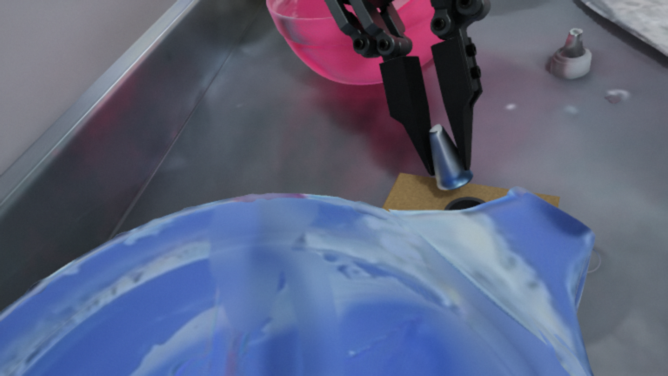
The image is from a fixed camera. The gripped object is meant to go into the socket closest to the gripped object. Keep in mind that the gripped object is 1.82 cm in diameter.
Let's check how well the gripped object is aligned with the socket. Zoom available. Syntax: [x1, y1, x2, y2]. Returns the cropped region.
[380, 70, 560, 250]
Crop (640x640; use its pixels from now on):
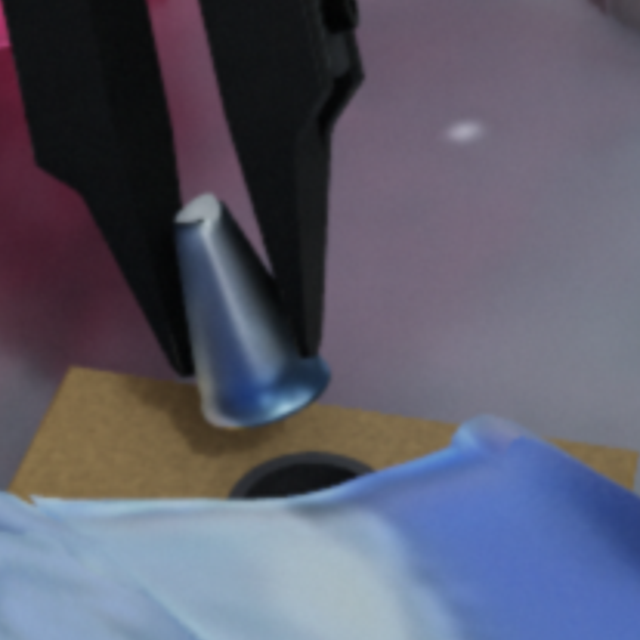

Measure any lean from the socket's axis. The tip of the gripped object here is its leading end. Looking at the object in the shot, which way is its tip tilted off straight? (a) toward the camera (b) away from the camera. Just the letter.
a

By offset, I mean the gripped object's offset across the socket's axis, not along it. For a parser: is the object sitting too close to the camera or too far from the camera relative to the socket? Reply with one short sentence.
It is too far from the camera.

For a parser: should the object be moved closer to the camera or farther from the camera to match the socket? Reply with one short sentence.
It should be moved closer to the camera.

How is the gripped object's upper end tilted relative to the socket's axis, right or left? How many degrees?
14° left

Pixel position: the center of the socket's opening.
(311, 514)

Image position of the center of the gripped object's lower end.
(265, 392)

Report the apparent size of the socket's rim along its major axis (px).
147

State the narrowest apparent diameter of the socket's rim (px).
106

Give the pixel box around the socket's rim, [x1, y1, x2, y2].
[239, 462, 385, 569]

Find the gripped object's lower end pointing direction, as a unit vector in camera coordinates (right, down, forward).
[0.42, 0.82, 0.38]

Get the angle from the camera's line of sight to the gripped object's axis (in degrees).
62

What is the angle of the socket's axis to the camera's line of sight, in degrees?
40

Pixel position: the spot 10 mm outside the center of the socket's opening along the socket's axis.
(308, 466)

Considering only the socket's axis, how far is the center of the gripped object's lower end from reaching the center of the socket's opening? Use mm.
12 mm

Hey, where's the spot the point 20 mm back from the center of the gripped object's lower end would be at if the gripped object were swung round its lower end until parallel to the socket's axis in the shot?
(258, 284)

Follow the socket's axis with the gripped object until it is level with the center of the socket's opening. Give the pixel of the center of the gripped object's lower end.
(270, 451)
